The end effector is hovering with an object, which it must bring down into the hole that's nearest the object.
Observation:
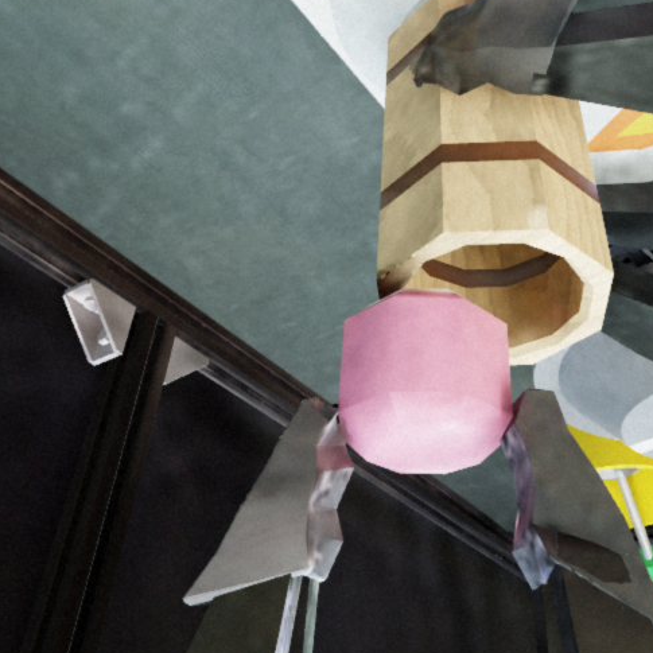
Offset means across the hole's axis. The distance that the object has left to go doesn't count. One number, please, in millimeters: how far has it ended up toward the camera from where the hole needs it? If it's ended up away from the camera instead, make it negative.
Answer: +6.9 mm
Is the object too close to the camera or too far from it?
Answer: Too close
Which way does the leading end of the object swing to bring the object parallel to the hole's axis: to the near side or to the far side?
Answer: Far side
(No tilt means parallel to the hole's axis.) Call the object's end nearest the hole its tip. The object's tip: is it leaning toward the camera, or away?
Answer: toward
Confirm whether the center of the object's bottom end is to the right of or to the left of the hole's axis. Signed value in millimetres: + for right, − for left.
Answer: -12.3
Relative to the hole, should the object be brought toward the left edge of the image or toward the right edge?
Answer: It should be brought toward the right edge.
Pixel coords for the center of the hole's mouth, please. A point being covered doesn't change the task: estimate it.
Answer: x=492, y=306
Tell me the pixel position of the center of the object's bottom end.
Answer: x=424, y=315
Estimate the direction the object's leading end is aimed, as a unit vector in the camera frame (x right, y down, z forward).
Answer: [0.02, -0.82, 0.58]
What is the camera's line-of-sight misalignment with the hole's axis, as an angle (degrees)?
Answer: 54
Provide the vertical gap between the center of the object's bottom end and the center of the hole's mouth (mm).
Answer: 6.3
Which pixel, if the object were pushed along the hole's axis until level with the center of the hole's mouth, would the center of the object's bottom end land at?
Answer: x=424, y=286
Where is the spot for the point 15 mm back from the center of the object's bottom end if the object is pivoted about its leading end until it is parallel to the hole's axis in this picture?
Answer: x=425, y=390
